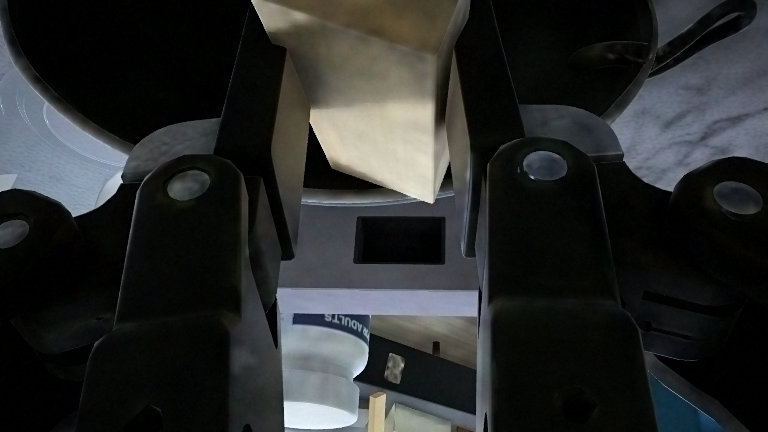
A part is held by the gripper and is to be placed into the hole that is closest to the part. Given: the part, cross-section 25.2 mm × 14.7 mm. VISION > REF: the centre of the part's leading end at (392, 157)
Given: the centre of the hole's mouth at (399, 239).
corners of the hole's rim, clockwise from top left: (360, 218), (441, 218), (441, 262), (357, 261)
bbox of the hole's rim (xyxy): [357, 218, 441, 262]
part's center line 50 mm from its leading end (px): (376, 62)
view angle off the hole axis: 28°
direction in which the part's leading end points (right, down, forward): [0.07, 0.22, 0.97]
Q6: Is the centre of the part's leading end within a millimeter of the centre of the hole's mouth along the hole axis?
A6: no
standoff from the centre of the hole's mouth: 62.4 mm
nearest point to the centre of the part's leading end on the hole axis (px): (384, 117)
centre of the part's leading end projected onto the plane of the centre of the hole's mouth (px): (406, 273)
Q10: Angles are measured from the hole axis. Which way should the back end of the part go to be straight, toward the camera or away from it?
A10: Away from the camera, by 17°.
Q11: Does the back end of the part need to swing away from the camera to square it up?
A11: Yes
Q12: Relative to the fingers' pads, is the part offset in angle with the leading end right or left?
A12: right
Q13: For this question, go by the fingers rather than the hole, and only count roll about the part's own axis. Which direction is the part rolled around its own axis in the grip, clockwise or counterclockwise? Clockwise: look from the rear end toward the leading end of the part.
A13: clockwise
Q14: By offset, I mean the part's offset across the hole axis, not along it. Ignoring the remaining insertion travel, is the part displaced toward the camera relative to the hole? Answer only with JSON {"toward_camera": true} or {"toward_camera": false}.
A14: {"toward_camera": true}
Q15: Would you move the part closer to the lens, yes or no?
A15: No
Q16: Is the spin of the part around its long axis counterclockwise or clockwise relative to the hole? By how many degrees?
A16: clockwise, 19°
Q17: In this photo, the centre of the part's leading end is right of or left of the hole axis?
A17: right
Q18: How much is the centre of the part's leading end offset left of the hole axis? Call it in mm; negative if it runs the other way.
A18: -0.8
